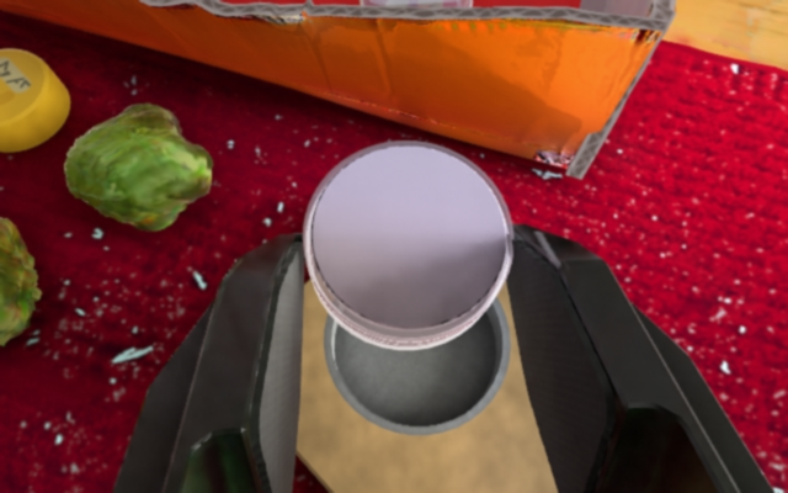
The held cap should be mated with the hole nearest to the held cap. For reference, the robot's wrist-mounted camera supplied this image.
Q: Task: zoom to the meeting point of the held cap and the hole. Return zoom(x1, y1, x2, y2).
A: zoom(250, 53, 690, 493)
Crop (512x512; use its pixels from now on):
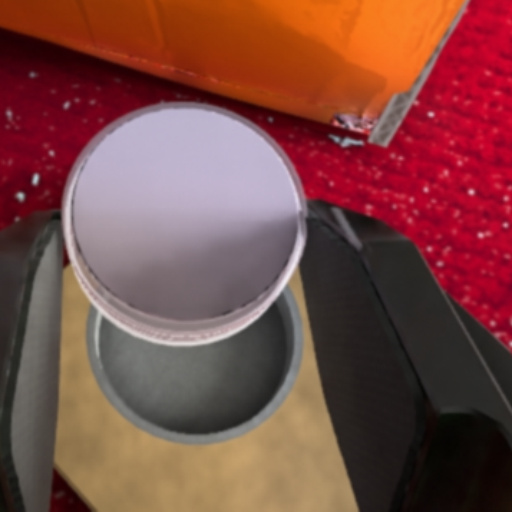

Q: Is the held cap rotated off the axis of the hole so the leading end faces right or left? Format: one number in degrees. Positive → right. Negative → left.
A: -1

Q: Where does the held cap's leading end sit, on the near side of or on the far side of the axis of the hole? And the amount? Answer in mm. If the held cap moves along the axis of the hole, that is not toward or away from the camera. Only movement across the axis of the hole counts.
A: 8.5 mm to the far side

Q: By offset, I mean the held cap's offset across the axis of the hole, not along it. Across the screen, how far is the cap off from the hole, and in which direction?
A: 5.9 mm to the left

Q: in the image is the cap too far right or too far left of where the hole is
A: too far left

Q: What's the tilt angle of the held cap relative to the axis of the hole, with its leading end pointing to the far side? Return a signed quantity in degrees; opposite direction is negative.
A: 3

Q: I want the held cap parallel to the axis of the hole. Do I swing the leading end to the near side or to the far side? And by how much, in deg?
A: 3° to the near side

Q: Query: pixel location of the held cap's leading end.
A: [180, 236]

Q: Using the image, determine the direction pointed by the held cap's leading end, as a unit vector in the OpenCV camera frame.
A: [-0.04, 0.34, 0.94]

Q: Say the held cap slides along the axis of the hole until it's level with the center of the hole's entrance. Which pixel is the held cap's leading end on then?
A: [174, 286]
